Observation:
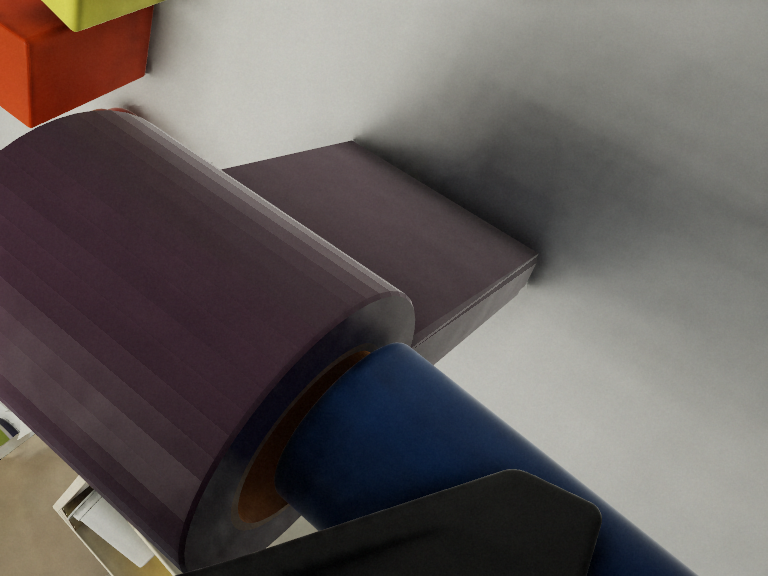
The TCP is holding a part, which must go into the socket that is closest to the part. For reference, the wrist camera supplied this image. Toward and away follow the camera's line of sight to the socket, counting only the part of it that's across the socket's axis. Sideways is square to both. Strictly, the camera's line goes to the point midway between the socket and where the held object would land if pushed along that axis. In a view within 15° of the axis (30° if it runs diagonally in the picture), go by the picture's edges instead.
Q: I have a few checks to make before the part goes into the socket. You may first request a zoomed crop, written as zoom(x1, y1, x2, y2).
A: zoom(180, 156, 600, 576)
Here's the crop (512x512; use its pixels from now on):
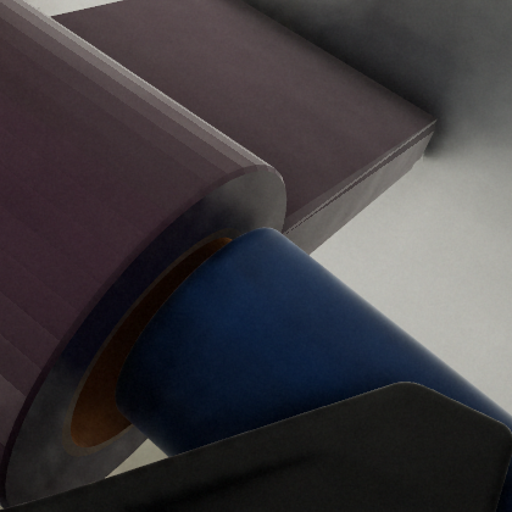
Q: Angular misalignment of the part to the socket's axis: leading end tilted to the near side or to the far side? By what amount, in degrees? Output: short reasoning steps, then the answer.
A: Leading end at [197, 317]
10 mm back along its center line: [257, 369]
If it were straight, that would be at [260, 365]
The difference has a component of 0.1 px to the near side
At about 1.72 px/mm, that's 0.1 / 1.72 = 0.1 mm
Its back end leans asin(0.1 / 10) = 1° that way, so its leading end points to the far side
Answer: far side, 1 degree
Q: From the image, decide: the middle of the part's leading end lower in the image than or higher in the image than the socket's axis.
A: higher
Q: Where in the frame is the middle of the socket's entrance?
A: [162, 344]
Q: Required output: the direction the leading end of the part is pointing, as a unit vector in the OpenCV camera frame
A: [-0.74, -0.58, 0.35]
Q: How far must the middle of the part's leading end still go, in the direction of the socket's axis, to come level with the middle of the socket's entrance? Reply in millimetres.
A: 1.1 mm
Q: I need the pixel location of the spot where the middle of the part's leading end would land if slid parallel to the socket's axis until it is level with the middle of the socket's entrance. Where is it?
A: [191, 312]
